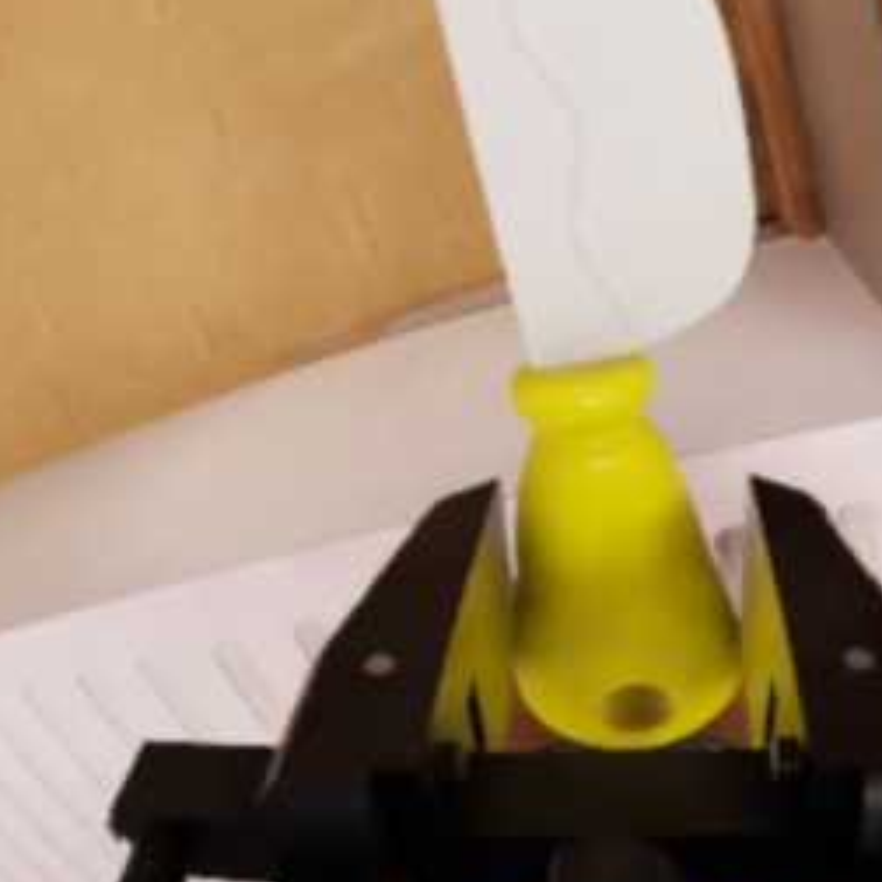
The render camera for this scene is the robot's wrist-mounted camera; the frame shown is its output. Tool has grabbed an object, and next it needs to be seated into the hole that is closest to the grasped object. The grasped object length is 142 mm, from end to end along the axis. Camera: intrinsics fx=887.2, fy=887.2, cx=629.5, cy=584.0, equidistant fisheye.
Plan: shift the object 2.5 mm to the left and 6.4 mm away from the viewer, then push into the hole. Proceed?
No. That move goes the wrong way. Tilt the object's back end 4° to the right and 2° toward the viewer, pivoting on its leading end. Shift the object 2.5 mm to the left and 6.4 mm toward the viewer. Then slide it straight in.
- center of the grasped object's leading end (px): (640, 735)
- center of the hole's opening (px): (626, 779)
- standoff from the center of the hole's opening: 2.6 mm
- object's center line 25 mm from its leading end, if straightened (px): (632, 606)
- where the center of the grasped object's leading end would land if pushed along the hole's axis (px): (641, 746)
